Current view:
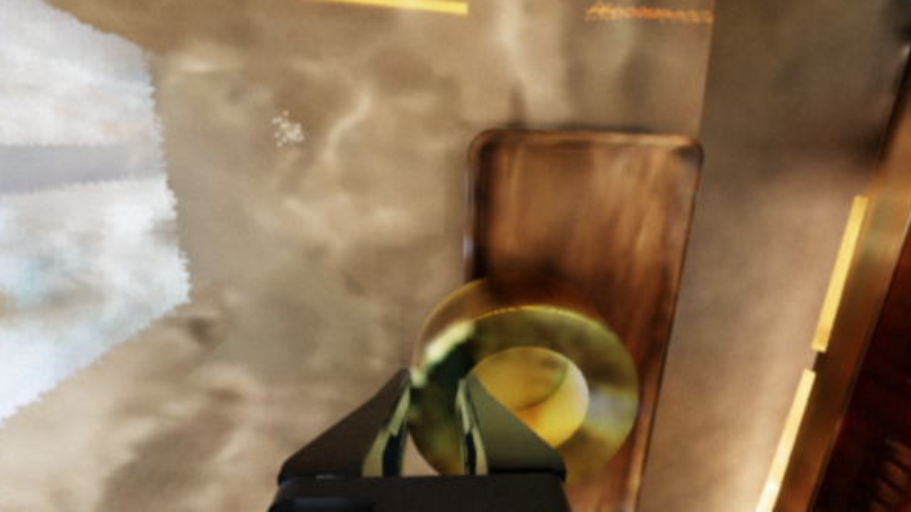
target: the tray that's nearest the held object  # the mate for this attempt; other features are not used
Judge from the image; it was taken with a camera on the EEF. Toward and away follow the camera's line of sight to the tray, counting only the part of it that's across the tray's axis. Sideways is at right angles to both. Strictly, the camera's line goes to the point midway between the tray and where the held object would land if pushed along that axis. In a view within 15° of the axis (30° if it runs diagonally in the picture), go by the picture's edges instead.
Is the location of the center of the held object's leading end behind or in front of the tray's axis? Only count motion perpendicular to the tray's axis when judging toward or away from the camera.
in front

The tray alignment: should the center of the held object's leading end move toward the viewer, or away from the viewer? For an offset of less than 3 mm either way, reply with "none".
away
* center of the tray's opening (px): (566, 367)
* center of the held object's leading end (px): (511, 361)
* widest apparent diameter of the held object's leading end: 195 px
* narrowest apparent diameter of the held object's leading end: 165 px
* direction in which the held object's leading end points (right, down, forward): [-0.05, -0.29, 0.96]
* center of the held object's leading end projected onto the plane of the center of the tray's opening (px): (508, 353)
